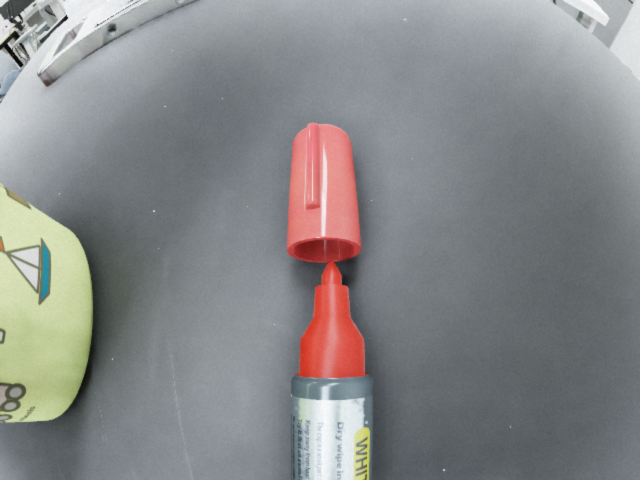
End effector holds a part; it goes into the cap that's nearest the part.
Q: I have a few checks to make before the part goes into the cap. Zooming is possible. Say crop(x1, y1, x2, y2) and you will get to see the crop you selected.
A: crop(190, 190, 420, 420)
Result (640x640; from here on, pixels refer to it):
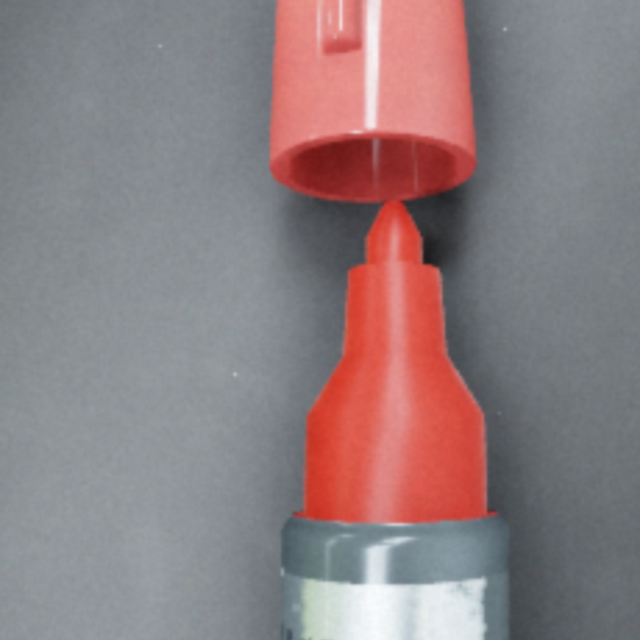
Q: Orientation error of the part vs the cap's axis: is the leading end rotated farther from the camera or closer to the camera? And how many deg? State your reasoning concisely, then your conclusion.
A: If it were straight, the part would be seen about 72° from end-on
It's seen about 72° from end-on
Its rear end leans 72 - 72 = 0°
Answer: 0°
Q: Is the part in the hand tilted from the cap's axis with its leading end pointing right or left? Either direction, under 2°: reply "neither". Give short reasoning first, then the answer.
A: Leading end at (393, 200)
30 mm back along its center line: (395, 560)
If it were straight, that would be at (401, 560)
The difference has a component of 5.6 px left
At about 12.75 px/mm, that's 5.6 / 12.75 = 0.4 mm
Its rear end leans asin(0.4 / 30) = 1° that way, so its leading end points right
Answer: neither
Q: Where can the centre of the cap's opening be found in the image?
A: (373, 171)
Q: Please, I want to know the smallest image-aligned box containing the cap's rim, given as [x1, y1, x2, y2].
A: [285, 139, 460, 198]
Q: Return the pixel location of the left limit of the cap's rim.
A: (285, 173)
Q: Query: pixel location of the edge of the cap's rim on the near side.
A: (371, 138)
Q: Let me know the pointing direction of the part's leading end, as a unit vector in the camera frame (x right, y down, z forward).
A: [0.00, -0.93, 0.38]
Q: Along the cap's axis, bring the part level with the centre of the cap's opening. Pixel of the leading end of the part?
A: (392, 170)
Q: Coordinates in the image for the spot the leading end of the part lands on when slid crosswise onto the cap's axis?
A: (373, 201)
